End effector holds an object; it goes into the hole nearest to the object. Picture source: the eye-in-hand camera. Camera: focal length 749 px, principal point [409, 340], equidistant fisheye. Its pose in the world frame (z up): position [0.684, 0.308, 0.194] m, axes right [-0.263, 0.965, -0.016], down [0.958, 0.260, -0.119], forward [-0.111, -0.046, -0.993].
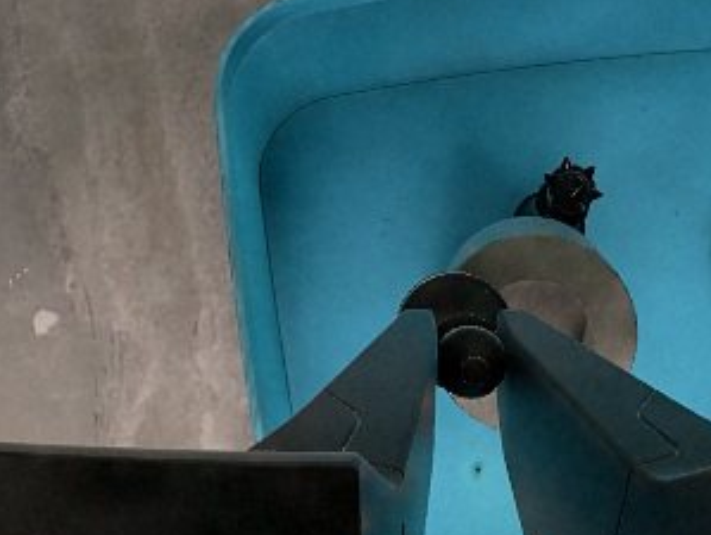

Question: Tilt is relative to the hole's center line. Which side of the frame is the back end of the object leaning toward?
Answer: Right
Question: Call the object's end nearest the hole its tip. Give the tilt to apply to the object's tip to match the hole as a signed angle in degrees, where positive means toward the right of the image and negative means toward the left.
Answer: +9°
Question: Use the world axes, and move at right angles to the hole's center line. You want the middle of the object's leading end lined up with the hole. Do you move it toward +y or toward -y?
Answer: +y
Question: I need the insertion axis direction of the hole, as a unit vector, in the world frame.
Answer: [-0.39, 0.00, -0.92]
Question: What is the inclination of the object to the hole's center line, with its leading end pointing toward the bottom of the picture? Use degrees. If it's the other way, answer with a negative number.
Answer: +4
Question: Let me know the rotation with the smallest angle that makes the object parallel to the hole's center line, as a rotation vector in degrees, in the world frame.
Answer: [7, 6, -3]
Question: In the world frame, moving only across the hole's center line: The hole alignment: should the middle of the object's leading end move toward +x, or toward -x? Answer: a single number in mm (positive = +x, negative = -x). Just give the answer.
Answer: -1
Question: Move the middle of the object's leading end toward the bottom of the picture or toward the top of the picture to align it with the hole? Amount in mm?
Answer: 2 mm down
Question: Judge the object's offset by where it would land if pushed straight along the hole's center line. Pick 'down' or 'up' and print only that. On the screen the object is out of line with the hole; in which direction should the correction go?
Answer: down
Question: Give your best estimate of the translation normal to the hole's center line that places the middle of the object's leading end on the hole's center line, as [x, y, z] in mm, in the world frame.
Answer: [-0.9, 14.5, 0.4]
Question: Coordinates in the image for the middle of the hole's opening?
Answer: [534, 339]
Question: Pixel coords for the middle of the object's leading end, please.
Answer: [452, 326]
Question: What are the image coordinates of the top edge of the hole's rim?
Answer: [536, 279]
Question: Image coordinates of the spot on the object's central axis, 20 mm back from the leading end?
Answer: [464, 350]
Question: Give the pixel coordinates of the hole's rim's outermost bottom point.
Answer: [531, 396]
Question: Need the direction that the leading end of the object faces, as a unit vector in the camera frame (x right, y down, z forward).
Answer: [-0.03, -0.19, 0.98]
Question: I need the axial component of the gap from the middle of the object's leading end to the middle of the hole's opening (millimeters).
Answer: 2
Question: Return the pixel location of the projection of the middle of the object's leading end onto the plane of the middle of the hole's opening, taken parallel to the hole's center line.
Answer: [453, 323]
